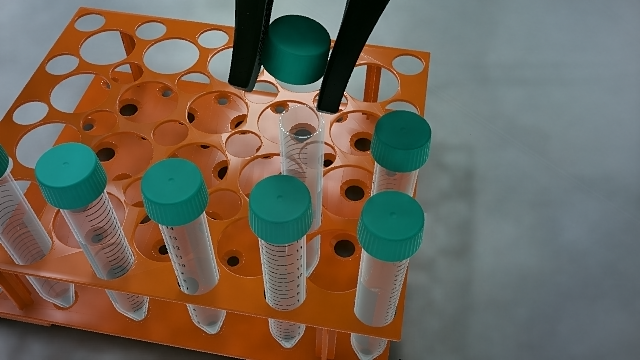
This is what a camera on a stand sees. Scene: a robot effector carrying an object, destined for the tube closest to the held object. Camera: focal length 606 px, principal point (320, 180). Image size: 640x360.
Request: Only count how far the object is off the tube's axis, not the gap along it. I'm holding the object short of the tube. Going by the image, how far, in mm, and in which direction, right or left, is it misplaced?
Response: 2 mm, left
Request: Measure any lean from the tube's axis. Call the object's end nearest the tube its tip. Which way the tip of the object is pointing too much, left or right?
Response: It points too much to the left.
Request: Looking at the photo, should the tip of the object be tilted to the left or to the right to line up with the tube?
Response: To the right.
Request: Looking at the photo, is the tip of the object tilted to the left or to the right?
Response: To the left.
